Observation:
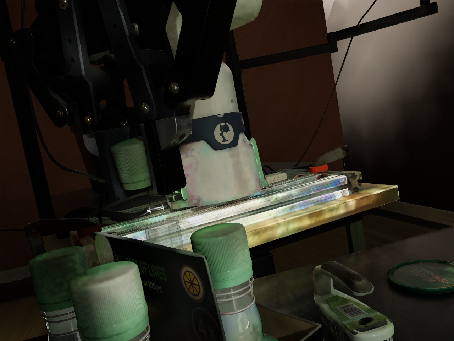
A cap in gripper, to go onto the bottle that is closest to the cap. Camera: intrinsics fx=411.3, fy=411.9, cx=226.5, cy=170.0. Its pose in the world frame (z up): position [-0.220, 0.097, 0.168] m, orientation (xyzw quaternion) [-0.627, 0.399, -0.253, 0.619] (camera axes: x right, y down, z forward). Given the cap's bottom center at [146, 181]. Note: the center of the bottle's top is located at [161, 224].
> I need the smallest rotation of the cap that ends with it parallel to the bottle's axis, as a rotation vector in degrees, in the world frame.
[-2, 10, 0]
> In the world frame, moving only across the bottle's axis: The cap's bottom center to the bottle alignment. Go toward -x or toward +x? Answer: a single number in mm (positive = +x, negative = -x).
8.4
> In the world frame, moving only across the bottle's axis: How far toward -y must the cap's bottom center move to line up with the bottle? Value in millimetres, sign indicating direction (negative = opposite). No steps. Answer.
-3.4
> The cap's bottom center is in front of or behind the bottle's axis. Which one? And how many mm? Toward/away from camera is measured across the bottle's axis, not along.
Hard to tell from this view: probably between 13.0 mm in front and 1.0 mm in front. A closer look or another angle would help.
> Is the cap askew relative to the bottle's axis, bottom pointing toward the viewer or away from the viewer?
away
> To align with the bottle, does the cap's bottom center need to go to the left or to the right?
right
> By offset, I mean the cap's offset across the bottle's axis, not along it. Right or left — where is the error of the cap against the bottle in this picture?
Left
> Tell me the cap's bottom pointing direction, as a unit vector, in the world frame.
[0.18, 0.04, -0.98]
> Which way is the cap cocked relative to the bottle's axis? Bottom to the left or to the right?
right
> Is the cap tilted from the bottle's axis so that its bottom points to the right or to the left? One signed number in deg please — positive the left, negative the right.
-6
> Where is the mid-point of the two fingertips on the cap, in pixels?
[148, 193]
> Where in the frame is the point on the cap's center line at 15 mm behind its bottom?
[137, 155]
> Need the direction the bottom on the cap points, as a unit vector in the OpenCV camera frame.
[0.24, 0.93, 0.27]
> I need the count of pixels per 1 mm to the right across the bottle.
1.8
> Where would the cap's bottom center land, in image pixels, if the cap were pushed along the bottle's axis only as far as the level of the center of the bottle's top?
[155, 229]
